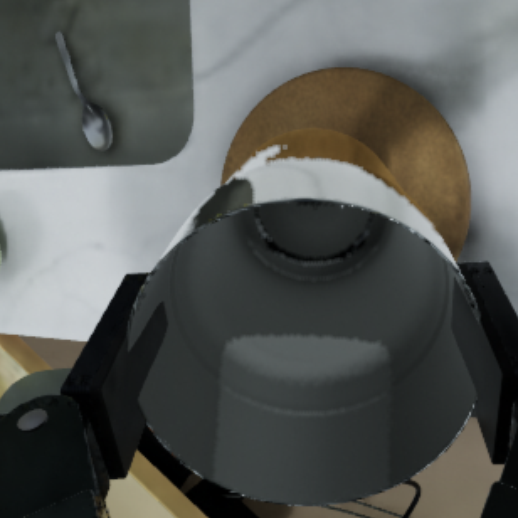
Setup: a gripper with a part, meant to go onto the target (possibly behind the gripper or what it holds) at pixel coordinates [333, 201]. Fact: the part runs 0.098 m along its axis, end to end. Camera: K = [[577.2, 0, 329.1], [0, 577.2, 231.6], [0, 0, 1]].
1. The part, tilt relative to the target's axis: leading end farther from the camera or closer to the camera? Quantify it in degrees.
Farther, 19 deg
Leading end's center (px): (314, 204)
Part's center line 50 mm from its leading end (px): (311, 263)
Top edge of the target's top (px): (321, 68)
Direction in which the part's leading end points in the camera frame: [-0.01, -0.36, 0.93]
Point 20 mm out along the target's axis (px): (313, 203)
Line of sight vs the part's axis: 18 deg
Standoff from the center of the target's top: 19 mm
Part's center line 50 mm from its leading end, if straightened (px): (244, 210)
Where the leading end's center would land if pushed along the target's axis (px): (332, 202)
